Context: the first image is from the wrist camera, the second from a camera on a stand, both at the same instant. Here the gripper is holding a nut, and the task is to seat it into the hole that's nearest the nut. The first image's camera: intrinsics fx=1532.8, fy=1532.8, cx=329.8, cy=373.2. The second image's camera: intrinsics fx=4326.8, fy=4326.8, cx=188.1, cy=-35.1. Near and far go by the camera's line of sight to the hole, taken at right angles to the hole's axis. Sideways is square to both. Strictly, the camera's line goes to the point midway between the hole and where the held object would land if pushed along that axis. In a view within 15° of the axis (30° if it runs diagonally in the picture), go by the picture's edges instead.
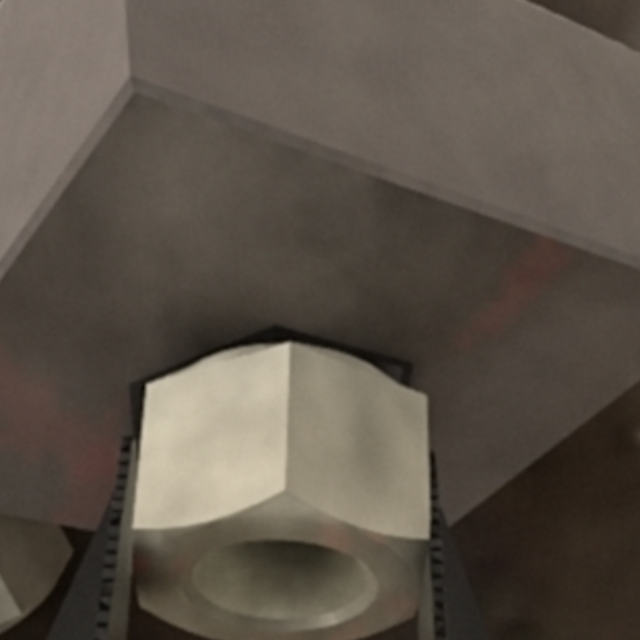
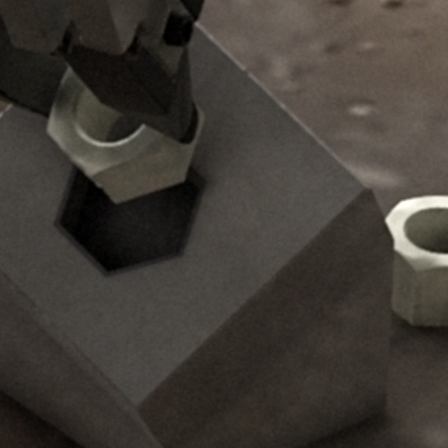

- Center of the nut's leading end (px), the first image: (285, 417)
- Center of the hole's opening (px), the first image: (270, 418)
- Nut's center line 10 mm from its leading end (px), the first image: (281, 536)
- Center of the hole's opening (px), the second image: (130, 203)
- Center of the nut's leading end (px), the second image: (141, 141)
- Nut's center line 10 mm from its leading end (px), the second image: (120, 116)
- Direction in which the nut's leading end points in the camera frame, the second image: [0.31, 0.42, 0.85]
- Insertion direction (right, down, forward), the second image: [0.19, 0.38, 0.90]
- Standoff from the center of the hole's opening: 5.5 mm
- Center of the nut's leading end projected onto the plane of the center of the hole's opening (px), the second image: (148, 153)
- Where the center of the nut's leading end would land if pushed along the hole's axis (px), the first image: (277, 355)
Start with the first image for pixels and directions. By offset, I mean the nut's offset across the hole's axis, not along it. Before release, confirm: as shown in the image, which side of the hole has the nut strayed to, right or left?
Right
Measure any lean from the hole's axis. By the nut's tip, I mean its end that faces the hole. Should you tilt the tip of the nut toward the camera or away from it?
toward
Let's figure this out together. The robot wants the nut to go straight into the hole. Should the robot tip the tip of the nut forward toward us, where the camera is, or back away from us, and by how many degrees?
Forward toward us, 2 degrees.
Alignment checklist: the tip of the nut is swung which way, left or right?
right
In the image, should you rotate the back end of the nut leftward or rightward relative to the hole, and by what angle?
Rightward, 8°
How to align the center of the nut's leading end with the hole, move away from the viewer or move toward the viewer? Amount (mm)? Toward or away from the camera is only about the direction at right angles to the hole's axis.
8.6 mm away
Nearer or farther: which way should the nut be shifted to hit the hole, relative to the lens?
Farther
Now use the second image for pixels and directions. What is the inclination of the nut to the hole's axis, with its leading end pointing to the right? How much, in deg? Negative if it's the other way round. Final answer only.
5
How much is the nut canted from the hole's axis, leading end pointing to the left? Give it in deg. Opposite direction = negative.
-5
